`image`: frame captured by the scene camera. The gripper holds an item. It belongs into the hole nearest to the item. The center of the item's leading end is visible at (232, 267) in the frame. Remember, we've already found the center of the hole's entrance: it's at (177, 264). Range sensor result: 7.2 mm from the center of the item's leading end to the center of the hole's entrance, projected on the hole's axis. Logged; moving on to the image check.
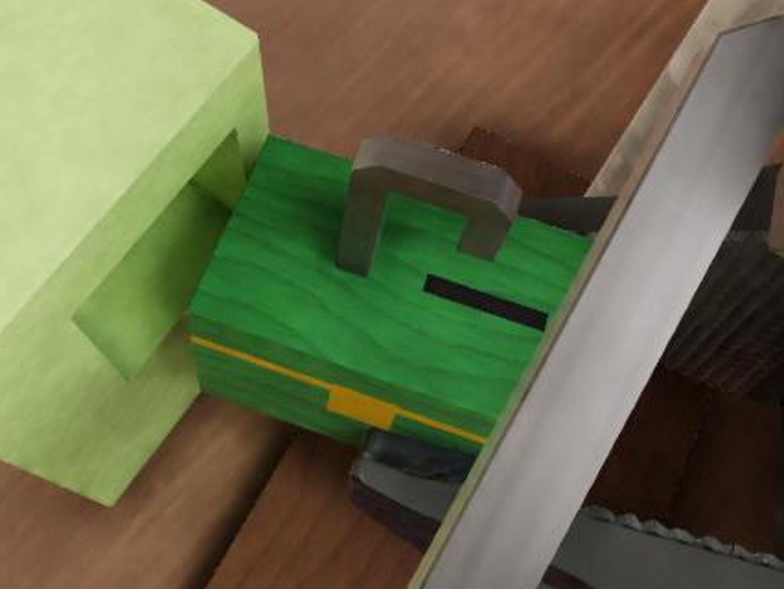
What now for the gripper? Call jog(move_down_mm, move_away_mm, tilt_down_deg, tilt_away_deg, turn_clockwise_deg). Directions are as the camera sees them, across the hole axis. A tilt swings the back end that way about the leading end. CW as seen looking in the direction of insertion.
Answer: jog(4.5, -2.0, 15, -5, -7)
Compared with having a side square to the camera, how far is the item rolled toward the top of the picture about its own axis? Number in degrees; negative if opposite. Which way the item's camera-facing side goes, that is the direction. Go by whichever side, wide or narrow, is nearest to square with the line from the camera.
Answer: 24
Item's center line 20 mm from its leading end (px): (348, 307)
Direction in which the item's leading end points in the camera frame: [-0.95, -0.31, 0.09]
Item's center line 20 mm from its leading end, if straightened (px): (332, 336)
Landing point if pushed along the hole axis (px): (197, 243)
